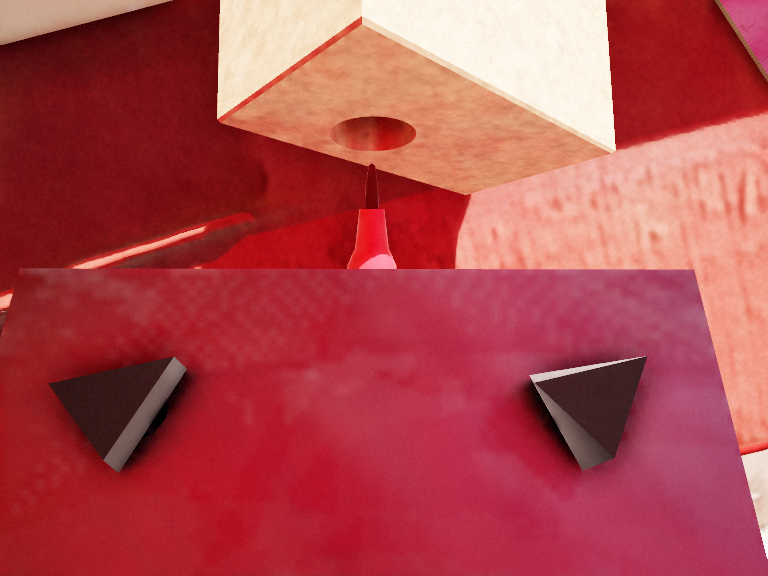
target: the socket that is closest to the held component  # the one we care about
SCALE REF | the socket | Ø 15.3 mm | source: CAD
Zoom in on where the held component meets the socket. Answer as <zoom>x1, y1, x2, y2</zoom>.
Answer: <zoom>260, 100, 490, 330</zoom>
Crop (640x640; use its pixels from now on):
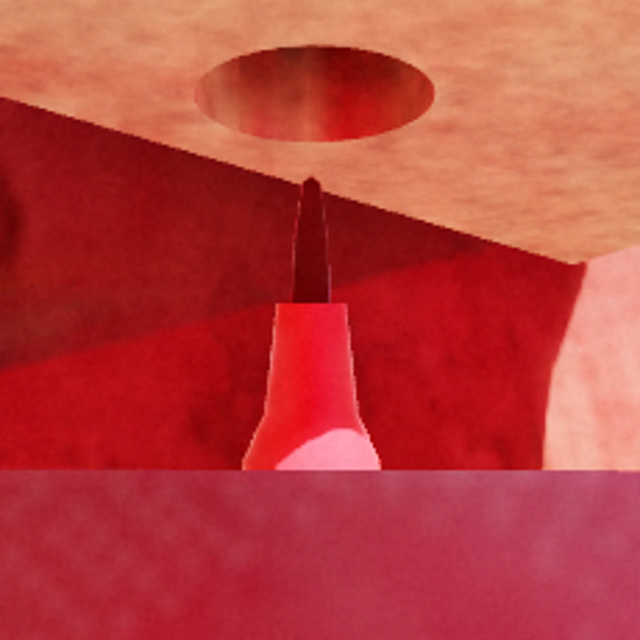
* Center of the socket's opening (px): x=314, y=97
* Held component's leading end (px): x=311, y=175
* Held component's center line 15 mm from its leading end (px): x=311, y=413
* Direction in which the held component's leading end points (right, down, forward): [0.00, -0.99, -0.13]
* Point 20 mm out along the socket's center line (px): x=318, y=407
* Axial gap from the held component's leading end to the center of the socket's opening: 5.1 mm
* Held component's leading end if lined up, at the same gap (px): x=315, y=174
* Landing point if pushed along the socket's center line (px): x=310, y=98
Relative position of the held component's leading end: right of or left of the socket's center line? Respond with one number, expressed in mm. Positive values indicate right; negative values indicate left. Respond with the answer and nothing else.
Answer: -0.3
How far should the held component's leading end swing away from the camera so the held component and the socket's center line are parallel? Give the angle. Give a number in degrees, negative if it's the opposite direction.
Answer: 15
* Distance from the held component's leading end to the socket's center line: 0.3 mm
